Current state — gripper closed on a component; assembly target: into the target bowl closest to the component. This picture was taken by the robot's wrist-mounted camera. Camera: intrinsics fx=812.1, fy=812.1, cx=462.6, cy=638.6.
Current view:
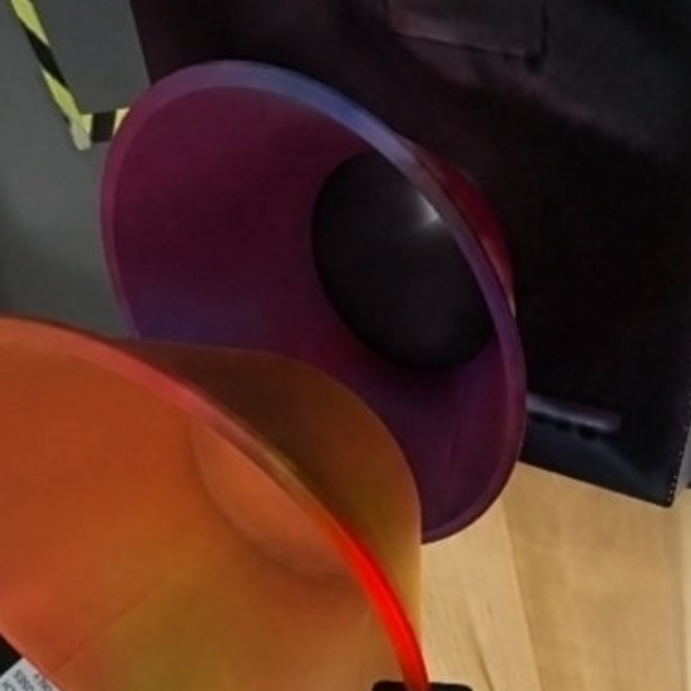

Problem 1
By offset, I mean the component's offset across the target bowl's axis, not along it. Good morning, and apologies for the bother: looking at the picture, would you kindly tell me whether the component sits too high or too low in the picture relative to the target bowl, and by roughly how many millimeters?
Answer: Too low, by 21.6 mm
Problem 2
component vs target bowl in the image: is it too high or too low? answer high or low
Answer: low
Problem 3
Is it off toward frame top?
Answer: No
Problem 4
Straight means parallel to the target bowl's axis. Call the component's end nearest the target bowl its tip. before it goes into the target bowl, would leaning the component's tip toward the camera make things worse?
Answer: no
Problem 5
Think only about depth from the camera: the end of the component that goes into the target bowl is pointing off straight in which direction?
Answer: Away from the camera
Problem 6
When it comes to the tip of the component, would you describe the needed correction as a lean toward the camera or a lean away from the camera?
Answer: Toward
